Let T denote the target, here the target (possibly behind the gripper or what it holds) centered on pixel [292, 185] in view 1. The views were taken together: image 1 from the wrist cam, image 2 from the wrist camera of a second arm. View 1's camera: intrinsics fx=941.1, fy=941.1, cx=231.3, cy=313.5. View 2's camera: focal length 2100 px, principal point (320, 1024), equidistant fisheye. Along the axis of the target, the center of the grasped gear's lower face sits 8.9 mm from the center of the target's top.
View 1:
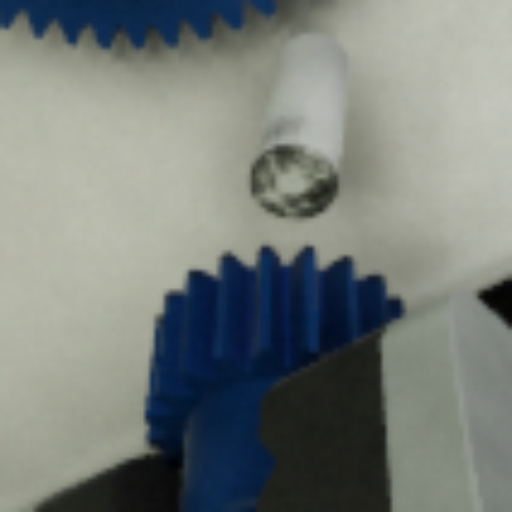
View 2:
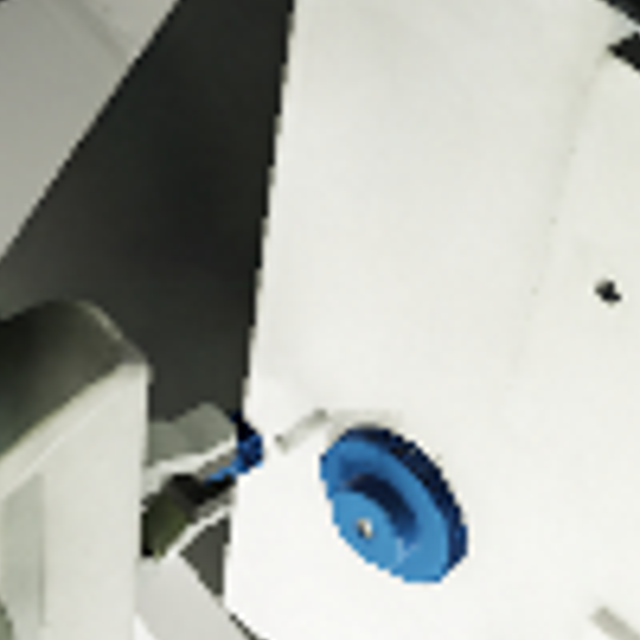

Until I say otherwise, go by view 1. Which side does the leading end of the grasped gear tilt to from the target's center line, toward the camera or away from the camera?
Toward

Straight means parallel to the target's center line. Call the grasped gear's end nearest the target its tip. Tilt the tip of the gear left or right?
Right

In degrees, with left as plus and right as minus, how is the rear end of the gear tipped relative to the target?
-6.7°

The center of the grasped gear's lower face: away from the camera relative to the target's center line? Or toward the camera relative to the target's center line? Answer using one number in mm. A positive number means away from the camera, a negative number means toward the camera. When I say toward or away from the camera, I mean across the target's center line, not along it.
9.3

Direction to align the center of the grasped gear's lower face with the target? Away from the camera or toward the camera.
Toward
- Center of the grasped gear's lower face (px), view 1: (281, 334)
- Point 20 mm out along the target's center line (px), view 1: (266, 343)
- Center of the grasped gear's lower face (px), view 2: (249, 437)
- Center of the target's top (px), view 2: (280, 446)
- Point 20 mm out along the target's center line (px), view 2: (240, 476)
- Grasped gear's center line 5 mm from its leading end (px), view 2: (237, 443)
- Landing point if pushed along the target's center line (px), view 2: (267, 424)
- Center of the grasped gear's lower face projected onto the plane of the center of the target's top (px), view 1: (291, 270)

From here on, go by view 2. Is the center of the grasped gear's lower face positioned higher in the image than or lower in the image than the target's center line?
Higher

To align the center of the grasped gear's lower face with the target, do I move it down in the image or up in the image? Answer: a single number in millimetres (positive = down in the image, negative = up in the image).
9.1
